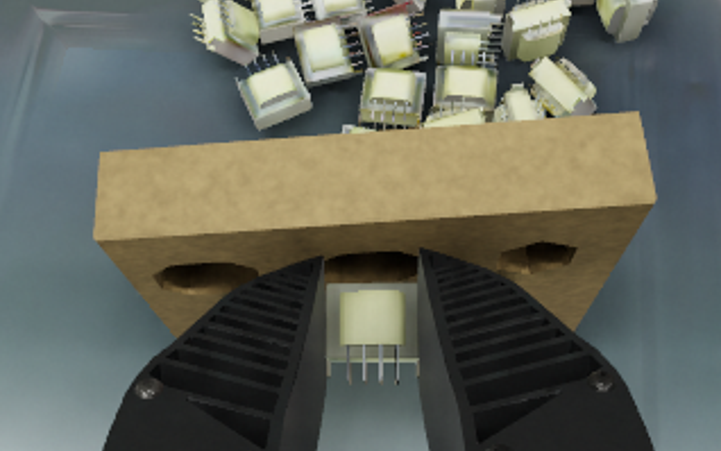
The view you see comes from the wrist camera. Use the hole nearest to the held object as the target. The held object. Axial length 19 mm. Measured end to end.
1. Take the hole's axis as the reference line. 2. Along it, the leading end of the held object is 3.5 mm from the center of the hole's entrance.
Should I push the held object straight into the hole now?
No. Tilt the held object's back end 3 degrees right and 10 degrees toward the camera, pivoting on its leading end. Then slide it straight in.
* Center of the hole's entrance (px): (369,269)
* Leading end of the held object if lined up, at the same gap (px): (370,285)
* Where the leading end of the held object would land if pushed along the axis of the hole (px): (371,269)
